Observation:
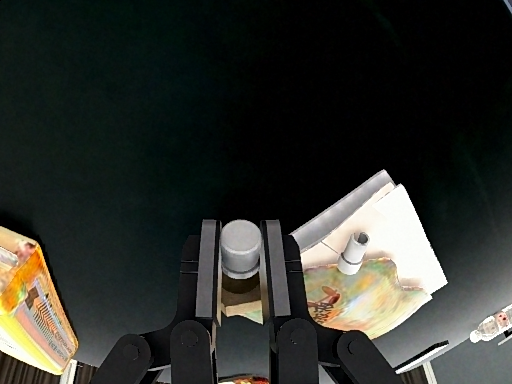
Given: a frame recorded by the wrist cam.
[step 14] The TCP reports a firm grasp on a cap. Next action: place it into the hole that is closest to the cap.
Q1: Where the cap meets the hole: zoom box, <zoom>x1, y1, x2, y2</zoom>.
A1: <zoom>180, 210, 280, 310</zoom>
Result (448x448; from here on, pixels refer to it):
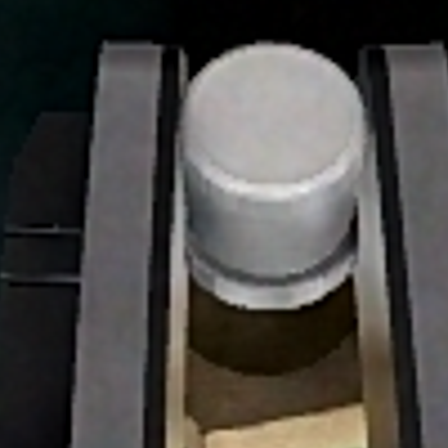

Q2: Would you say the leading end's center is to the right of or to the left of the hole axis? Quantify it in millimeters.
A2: 0.3 mm right

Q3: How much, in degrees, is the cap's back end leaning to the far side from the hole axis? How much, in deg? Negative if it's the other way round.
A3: 5.7

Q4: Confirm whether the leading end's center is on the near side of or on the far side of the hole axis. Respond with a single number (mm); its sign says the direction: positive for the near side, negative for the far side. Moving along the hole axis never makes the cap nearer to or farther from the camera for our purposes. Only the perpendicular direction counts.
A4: -0.4
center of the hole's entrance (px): (262, 275)
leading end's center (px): (268, 222)
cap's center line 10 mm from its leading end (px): (270, 169)
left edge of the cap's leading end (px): (170, 215)
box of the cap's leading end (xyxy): [170, 139, 366, 311]
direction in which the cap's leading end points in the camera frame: [-0.07, 0.67, 0.74]
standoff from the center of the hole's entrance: 14.2 mm
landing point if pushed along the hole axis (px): (265, 272)
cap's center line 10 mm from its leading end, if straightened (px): (271, 179)
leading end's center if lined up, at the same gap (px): (265, 226)
